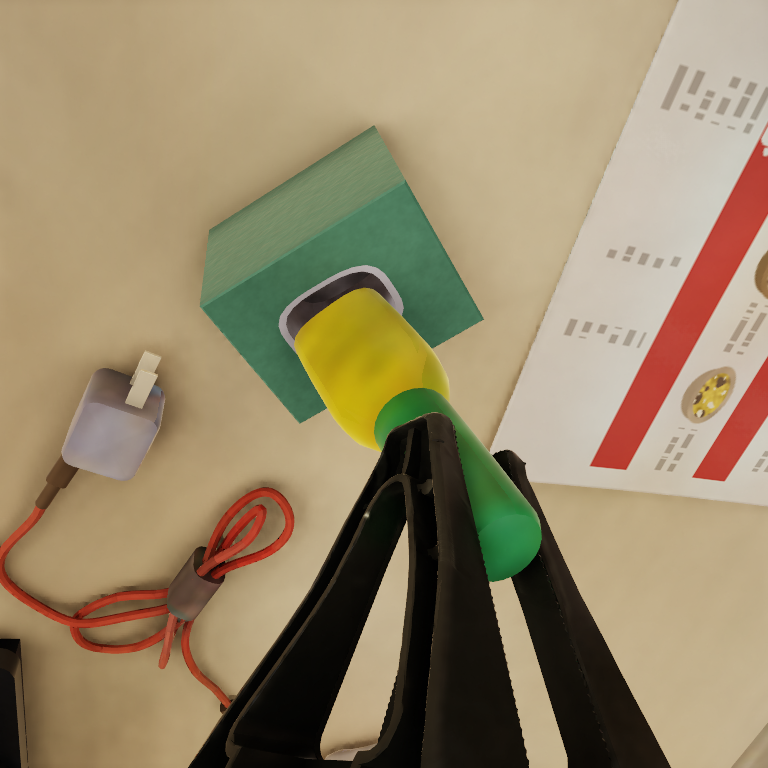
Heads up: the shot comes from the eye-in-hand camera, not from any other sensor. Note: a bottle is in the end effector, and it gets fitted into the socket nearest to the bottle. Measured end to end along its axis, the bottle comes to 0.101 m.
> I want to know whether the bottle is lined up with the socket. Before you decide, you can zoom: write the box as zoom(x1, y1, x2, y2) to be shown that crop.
zoom(170, 190, 450, 470)
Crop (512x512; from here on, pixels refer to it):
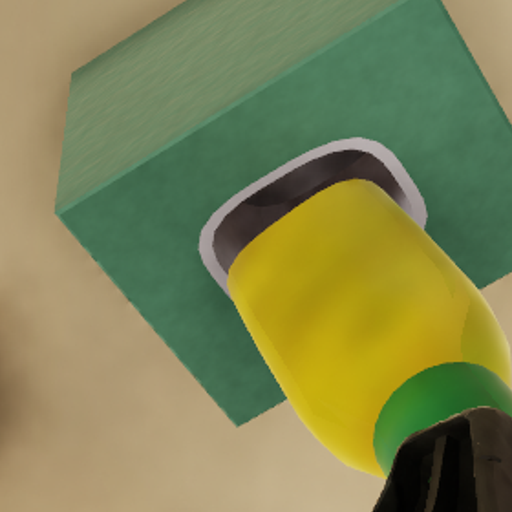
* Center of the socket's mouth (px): (313, 232)
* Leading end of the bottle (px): (316, 256)
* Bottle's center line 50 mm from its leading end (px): (429, 408)
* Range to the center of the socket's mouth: 21.2 cm
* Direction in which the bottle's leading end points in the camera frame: [-0.33, -0.44, 0.84]
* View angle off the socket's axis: 29 deg
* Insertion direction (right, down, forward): [-0.15, -0.55, 0.82]
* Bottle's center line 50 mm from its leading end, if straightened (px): (359, 452)
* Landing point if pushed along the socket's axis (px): (311, 231)

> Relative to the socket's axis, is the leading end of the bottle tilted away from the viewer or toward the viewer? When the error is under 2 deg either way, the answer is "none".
Away

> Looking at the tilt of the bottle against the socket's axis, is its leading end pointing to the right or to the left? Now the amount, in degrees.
Left, 11 deg

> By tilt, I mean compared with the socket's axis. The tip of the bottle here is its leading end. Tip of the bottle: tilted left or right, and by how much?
Left by 11°

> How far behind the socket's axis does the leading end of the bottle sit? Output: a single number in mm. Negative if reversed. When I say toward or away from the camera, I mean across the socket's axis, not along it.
0
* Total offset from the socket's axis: 0 mm
